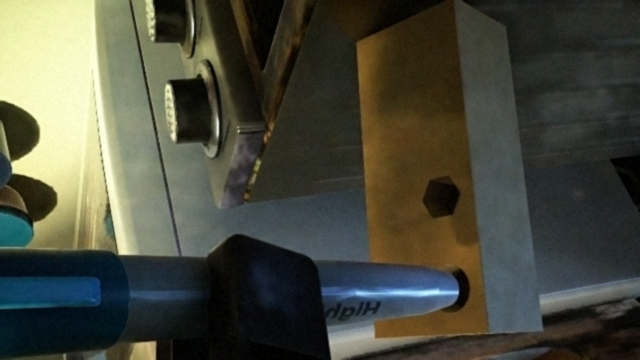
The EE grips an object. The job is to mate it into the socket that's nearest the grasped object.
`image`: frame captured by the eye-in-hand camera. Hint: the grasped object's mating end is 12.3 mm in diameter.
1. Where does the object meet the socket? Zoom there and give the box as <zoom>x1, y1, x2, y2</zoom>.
<zoom>280, 100, 540, 360</zoom>
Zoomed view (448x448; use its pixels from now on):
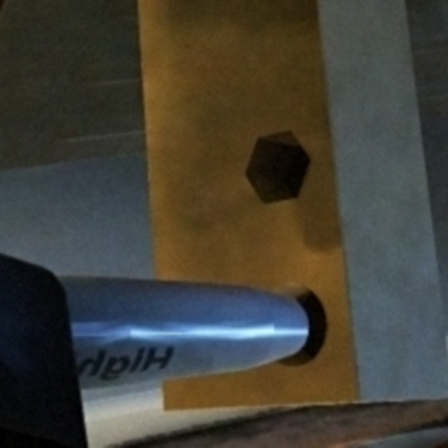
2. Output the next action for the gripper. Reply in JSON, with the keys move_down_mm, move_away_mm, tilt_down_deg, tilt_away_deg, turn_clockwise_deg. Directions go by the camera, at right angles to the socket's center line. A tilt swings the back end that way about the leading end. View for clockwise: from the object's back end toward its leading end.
{"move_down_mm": -0.2, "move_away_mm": 7.2, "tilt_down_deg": -2, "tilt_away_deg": 2, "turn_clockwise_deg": 0}
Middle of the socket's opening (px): [291, 324]
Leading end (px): [283, 325]
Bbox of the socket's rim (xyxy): [257, 282, 327, 366]
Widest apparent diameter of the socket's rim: 84 px
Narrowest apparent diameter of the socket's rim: 69 px
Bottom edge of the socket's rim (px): [290, 366]
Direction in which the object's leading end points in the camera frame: [0.69, 0.10, 0.72]
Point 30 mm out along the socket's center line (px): [175, 319]
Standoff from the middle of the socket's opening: 13 mm
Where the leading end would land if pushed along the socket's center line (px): [328, 327]
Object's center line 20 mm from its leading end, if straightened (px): [202, 322]
